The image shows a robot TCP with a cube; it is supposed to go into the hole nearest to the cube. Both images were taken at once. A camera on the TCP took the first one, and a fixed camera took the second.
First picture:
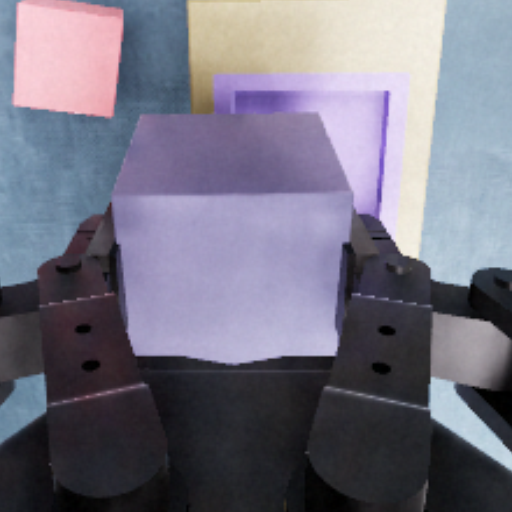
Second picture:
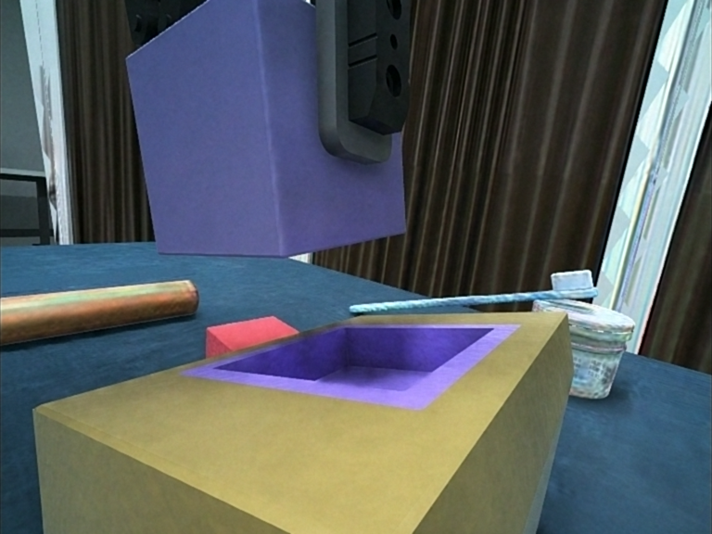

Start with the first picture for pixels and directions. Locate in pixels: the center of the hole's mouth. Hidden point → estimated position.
[306, 166]
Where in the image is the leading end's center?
[229, 192]
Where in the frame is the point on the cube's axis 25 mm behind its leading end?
[230, 235]
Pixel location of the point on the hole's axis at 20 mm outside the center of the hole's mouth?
[305, 185]
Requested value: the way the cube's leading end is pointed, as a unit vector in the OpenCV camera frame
[0.03, -0.46, 0.89]
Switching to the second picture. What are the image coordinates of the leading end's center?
[288, 243]
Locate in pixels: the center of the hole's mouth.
[362, 347]
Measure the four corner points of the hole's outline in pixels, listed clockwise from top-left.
[211, 368], [344, 327], [495, 328], [404, 391]
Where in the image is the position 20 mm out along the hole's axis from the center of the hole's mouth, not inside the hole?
[353, 267]
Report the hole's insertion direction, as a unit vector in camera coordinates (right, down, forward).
[0.11, 0.99, -0.02]
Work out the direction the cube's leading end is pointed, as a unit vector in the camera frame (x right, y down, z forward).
[0.07, 0.98, 0.16]
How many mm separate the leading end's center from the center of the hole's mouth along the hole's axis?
29 mm
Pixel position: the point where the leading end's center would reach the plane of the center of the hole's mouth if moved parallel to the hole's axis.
[298, 344]
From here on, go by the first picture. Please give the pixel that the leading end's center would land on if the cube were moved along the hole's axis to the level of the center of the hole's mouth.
[239, 164]
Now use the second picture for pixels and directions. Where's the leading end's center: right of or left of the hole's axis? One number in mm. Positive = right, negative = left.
-17
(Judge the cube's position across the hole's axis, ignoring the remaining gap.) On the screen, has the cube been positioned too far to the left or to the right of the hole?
It has been positioned too far to the left.
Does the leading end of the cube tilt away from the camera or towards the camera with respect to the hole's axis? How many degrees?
10 deg away
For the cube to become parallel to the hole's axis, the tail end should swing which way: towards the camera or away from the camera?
Away
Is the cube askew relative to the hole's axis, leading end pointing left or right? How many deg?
1 deg left
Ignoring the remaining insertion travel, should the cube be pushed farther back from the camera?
No.
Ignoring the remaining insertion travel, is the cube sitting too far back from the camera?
Yes.
